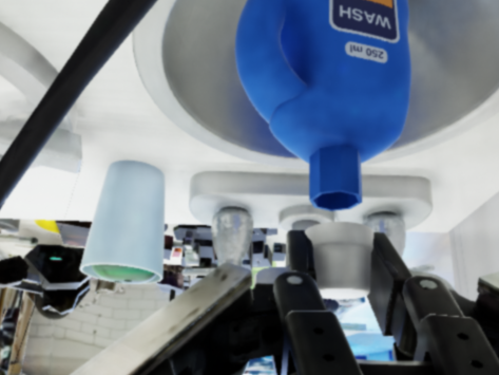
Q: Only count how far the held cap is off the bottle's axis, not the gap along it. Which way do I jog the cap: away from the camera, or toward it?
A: away

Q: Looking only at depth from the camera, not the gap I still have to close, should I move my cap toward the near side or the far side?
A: Toward the far side.
